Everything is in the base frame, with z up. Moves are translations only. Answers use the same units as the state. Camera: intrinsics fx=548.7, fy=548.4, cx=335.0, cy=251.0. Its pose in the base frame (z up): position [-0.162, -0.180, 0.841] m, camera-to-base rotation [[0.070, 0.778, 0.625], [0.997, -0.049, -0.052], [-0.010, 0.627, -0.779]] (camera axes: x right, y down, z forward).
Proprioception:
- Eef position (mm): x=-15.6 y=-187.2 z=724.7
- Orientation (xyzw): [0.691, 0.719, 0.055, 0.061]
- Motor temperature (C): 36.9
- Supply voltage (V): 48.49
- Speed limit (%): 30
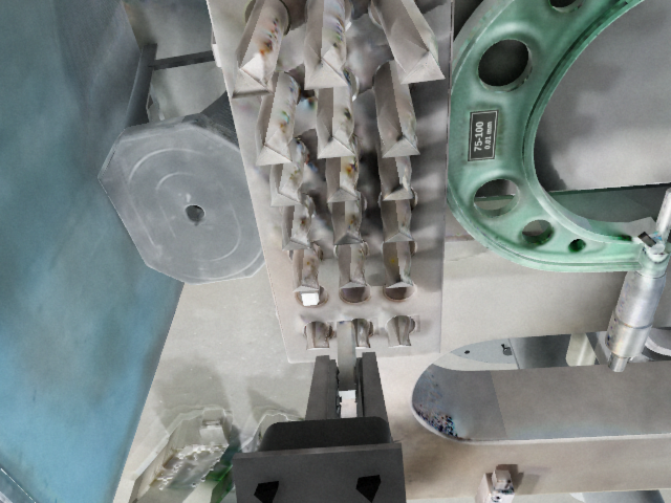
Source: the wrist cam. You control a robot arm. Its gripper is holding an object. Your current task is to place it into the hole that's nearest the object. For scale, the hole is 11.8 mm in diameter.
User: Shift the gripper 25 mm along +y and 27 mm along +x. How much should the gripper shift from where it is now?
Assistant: x=27.0 y=25.0 z=0.0
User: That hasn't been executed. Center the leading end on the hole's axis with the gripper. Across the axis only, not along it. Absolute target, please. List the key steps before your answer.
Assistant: Now at x=-15.6 y=-187.2 z=724.7
Move by x=2.2 y=3.7 z=0.0
x: -15.6 + 2.2 = -13.4
y: -187.2 + 3.7 = -183.5
z: 724.7 + 0.0 = 724.7
So: x=-13.4 y=-183.5 z=724.7
